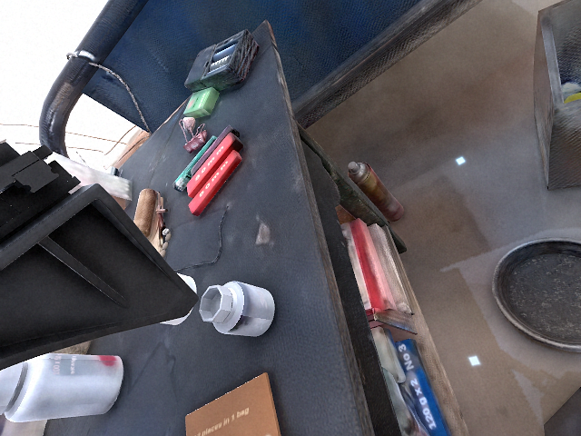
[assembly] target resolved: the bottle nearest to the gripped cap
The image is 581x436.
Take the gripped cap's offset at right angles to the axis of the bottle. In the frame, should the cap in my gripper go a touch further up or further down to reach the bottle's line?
up

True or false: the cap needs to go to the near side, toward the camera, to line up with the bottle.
True
